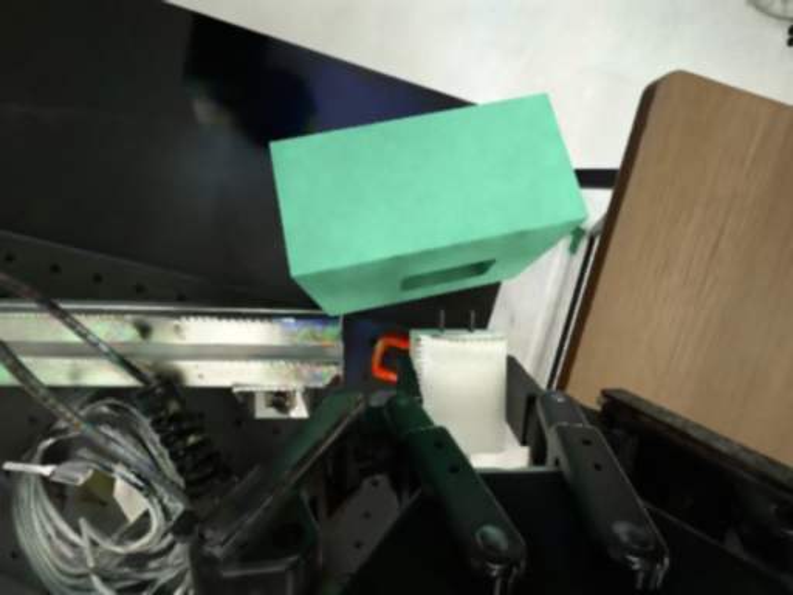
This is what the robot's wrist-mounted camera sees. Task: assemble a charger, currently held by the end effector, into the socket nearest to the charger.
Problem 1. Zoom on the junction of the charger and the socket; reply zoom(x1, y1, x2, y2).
zoom(300, 180, 560, 440)
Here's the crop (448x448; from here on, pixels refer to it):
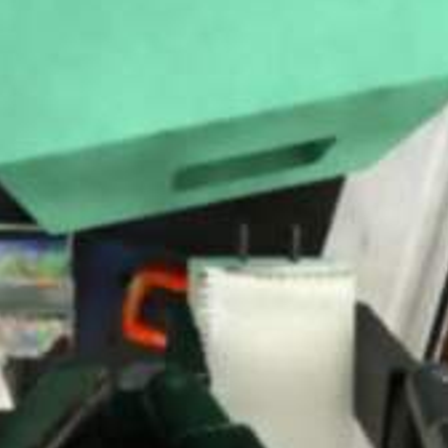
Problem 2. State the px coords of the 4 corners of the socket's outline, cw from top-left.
(174, 168), (342, 134), (315, 164), (171, 194)
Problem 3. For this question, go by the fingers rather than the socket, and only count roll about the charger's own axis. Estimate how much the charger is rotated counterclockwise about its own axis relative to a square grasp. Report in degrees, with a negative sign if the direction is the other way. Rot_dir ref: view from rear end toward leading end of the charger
-0.4
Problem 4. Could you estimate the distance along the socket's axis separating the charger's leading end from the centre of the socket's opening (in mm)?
17
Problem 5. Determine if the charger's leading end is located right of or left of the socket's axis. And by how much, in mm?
1 mm right
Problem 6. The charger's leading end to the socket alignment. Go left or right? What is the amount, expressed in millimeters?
1 mm left
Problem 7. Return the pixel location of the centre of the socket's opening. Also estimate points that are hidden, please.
(251, 166)
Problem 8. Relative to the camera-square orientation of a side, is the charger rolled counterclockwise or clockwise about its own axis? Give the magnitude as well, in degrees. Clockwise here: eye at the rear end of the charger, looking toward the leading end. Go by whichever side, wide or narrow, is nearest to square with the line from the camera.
12.3 degrees clockwise
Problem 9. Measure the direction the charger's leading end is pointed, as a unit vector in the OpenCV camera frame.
[0.01, -1.00, 0.00]
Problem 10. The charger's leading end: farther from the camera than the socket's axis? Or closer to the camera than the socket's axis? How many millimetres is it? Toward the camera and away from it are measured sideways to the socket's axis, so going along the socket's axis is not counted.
Unclear from this view: probably between 10 mm closer and 4 mm farther. I'd look again from closer, or from another side.
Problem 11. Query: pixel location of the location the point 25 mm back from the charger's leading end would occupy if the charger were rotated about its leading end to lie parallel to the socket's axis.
(293, 326)
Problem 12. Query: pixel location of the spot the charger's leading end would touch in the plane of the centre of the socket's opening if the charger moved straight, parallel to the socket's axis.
(251, 159)
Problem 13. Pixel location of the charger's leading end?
(268, 225)
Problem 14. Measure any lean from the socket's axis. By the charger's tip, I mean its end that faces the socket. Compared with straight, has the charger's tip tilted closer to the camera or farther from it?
Closer to the camera.
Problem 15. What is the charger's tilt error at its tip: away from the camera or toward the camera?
The tip is off by 9.7° toward the camera.
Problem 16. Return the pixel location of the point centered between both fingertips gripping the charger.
(260, 335)
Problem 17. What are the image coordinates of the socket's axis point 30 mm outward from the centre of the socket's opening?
(279, 278)
